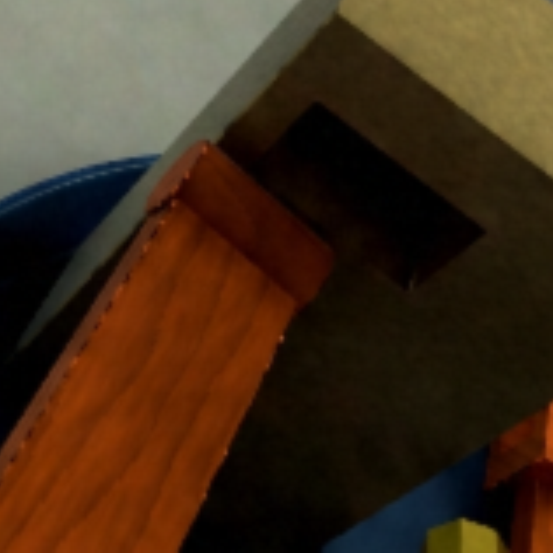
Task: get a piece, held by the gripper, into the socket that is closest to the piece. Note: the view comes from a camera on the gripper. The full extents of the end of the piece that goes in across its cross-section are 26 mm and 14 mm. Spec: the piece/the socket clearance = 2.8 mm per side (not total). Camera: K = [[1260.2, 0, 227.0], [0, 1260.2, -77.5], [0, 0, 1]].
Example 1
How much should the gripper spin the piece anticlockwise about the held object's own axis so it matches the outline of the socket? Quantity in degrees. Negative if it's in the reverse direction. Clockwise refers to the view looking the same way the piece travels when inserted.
6.3
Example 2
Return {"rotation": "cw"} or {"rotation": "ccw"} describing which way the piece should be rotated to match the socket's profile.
{"rotation": "ccw"}
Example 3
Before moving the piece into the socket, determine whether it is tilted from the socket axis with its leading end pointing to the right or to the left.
right
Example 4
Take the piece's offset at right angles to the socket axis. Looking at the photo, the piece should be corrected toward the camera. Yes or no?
Yes
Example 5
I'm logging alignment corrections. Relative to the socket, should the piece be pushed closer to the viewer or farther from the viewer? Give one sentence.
It should be pushed closer to the viewer.
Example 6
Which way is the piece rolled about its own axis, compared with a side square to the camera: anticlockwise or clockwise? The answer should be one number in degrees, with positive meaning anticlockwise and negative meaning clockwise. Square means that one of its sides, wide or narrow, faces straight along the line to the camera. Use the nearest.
-18.0
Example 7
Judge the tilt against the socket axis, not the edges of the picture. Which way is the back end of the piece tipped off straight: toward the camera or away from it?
The back end is tipped away from the camera.
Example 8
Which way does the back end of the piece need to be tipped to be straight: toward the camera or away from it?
The back end needs to be tipped toward the camera.
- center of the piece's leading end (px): [258, 197]
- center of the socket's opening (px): [364, 199]
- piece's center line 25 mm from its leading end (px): [186, 325]
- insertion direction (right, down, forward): [0.35, -0.48, 0.81]
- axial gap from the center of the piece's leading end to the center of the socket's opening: 2.2 mm
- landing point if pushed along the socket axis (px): [263, 187]
